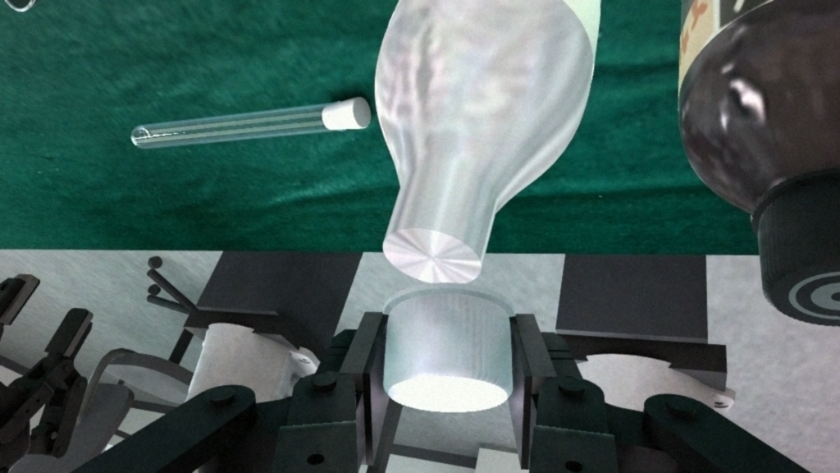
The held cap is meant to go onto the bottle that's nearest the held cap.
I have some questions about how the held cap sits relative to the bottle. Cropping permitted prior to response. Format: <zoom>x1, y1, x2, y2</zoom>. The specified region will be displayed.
<zoom>320, 220, 550, 450</zoom>
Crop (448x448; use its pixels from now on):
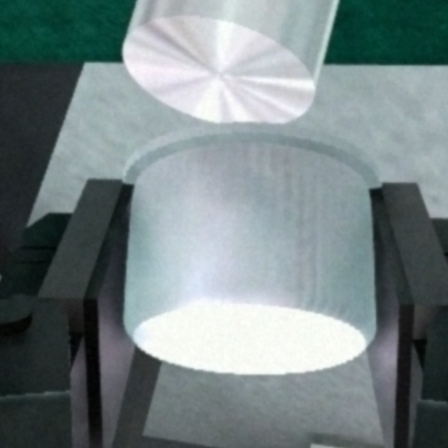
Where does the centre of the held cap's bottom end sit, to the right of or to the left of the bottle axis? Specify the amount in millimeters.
8 mm right
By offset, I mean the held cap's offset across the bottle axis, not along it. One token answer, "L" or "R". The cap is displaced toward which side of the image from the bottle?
R
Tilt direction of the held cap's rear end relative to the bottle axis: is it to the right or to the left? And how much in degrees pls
12 degrees right
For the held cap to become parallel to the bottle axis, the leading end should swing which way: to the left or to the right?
right
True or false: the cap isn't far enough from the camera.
False
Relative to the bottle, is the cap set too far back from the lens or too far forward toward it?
Too far back from the lens, 10 mm.
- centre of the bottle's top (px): (217, 76)
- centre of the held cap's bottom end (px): (251, 180)
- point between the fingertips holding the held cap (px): (250, 265)
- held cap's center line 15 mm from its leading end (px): (249, 288)
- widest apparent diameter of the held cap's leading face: 257 px
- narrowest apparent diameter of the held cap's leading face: 108 px
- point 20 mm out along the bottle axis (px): (179, 212)
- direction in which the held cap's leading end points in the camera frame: [0.04, -0.85, 0.53]
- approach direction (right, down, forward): [0.24, -0.82, 0.52]
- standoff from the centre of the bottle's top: 8 mm
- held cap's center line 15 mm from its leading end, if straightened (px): (226, 284)
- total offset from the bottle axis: 13 mm
